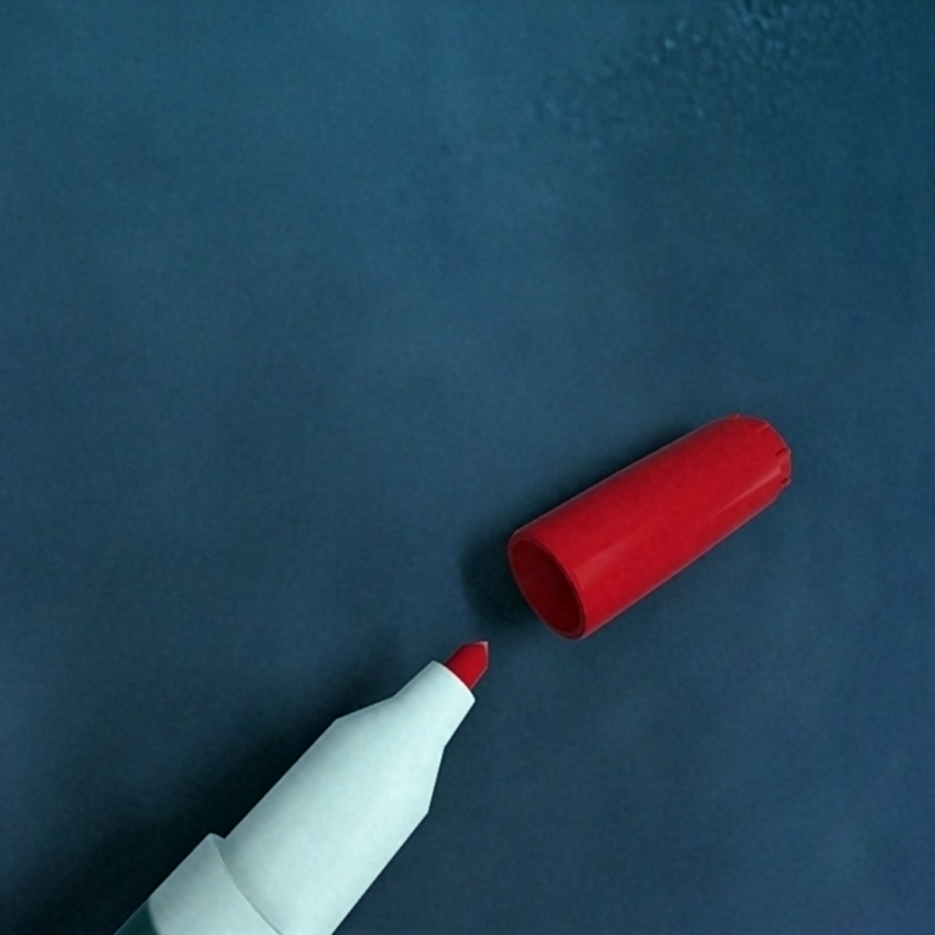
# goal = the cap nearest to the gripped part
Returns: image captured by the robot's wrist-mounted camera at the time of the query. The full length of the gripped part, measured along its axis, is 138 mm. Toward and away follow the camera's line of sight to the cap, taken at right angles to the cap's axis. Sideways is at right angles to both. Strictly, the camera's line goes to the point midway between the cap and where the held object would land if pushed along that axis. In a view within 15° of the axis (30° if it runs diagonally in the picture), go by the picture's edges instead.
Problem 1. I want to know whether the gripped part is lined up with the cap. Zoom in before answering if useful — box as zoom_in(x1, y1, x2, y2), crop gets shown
zoom_in(250, 385, 800, 935)
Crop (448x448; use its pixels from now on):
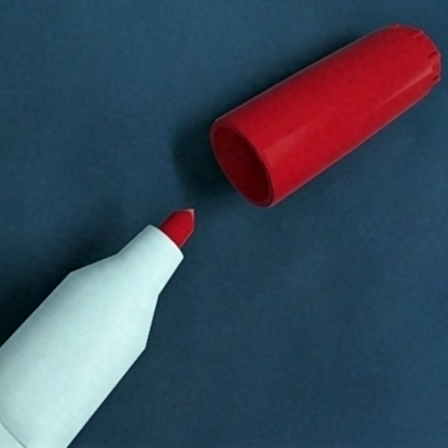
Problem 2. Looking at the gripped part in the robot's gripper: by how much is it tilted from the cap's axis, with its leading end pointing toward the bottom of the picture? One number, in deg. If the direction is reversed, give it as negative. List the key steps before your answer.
Leading end at (193,208)
30 mm back along its center line: (42,385)
If it were straight, that would be at (5,331)
The difference has a component of 65.7 px toward the bottom of the picture
At about 8.27 px/mm, that's 65.7 / 8.27 = 7.9 mm
Its rear end leans asin(7.9 / 30) = 15° that way, so its leading end points toward the top of the picture
So: -15
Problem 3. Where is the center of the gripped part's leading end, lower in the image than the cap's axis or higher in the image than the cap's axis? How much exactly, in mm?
1.9 mm lower
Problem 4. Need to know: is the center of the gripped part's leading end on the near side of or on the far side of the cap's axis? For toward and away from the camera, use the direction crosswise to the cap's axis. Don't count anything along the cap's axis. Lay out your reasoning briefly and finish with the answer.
Leading end at (193,208), cap at (240,164)
Gap along the axis ≈ 12.3 mm
Pushed straight in, it lands at (255,168)
Its miss has a component of 10.6 px to the near side
Scale that way ≈ 2.53 px/mm
Offset = 10.6 / 2.53 = 4.2 mm
So: Near side
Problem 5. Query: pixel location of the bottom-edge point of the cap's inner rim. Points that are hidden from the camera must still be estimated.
(264,201)
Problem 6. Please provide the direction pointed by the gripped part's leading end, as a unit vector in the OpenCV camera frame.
[0.65, -0.62, 0.44]
